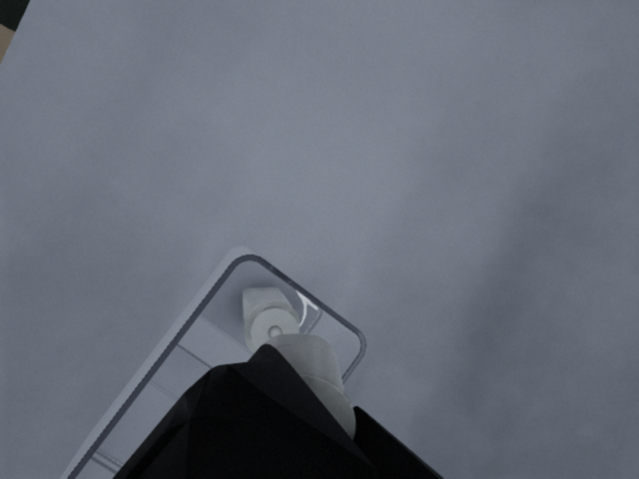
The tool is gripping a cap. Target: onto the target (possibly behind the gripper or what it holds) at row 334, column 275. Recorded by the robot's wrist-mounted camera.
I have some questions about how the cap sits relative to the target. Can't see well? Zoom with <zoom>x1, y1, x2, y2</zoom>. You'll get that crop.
<zoom>190, 270, 360, 440</zoom>
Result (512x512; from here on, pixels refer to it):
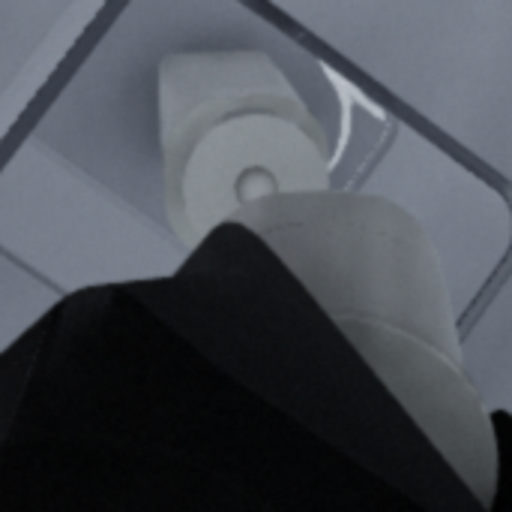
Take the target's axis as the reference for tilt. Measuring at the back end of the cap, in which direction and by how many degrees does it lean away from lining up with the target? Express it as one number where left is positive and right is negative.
+7°
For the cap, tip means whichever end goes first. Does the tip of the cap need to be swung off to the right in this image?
No.
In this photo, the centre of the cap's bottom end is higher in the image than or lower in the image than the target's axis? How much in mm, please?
1.6 mm higher
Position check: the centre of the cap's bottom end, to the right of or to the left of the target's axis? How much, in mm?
0.1 mm right
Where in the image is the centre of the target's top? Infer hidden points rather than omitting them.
(258, 193)
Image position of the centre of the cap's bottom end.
(318, 303)
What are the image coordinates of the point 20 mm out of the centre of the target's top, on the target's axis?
(274, 229)
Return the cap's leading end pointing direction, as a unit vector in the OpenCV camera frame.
[-0.06, -0.25, 0.97]
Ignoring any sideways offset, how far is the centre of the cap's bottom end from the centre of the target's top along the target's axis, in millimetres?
Unclear when looking along the axis: probably 52 to 73 mm. A look from the side would help.
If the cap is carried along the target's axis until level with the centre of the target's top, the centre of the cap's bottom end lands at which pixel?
(259, 180)
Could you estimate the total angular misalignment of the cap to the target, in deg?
15
